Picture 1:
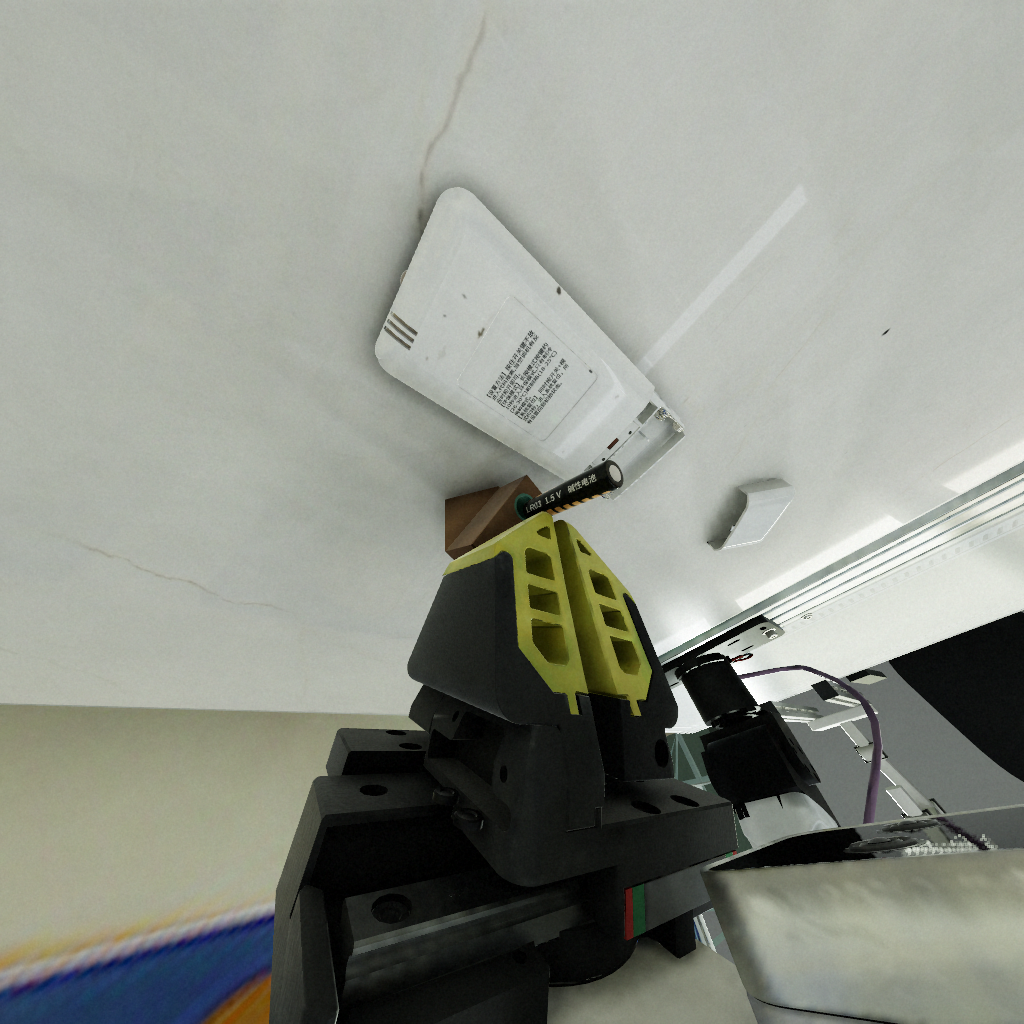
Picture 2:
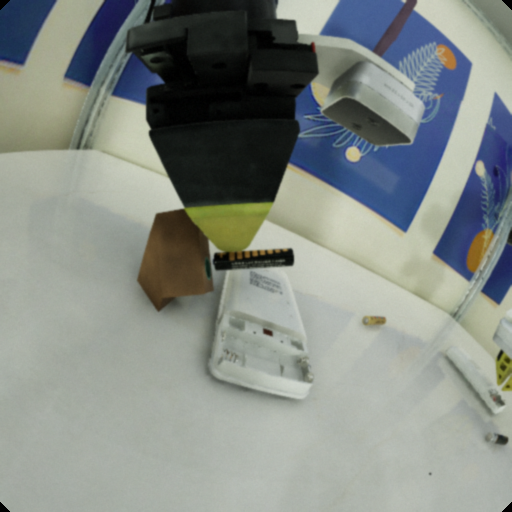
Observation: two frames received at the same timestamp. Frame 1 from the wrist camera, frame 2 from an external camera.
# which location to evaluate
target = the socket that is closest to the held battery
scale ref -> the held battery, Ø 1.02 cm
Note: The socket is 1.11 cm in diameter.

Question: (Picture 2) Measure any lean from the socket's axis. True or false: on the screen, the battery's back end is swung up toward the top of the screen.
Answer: False
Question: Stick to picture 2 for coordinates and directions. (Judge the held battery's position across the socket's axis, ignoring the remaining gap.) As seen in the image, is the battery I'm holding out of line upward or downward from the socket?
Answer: upward
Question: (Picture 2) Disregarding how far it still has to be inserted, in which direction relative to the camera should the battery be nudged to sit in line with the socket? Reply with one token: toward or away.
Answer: away
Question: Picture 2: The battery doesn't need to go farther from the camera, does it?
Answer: Yes, it does.
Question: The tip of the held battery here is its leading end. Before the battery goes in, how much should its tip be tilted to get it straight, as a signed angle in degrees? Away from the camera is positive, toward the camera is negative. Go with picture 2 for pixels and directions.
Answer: +4°
